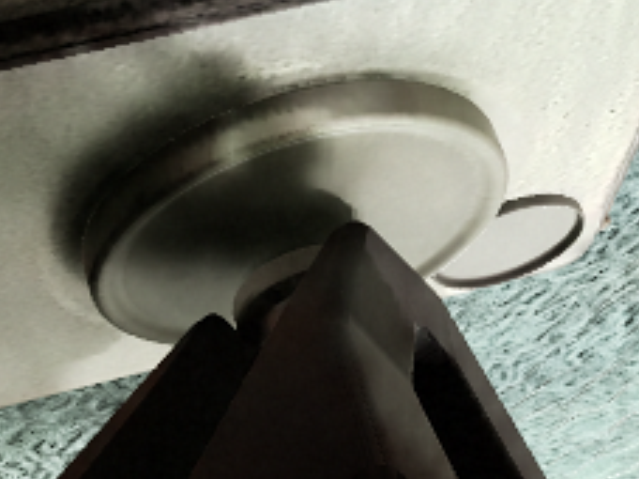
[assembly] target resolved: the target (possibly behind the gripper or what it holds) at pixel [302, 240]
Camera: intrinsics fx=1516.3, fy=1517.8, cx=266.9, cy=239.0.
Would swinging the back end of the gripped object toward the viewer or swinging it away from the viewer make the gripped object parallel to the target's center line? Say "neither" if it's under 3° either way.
away
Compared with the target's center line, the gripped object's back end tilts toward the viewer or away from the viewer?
toward
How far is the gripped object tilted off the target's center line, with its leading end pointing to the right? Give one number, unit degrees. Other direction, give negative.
1
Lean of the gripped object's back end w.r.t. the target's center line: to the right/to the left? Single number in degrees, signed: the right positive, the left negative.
-1
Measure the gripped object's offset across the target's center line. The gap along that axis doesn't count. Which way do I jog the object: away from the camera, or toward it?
toward
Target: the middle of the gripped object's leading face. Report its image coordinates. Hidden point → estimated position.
(309, 290)
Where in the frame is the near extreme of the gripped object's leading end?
(295, 247)
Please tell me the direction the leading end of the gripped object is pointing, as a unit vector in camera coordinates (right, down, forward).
[-0.24, -0.78, 0.58]
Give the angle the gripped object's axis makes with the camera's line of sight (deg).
57
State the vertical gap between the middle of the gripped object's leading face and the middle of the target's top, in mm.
4.6
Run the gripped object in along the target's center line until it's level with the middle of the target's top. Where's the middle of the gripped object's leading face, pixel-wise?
(297, 253)
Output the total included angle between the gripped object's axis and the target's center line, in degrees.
8
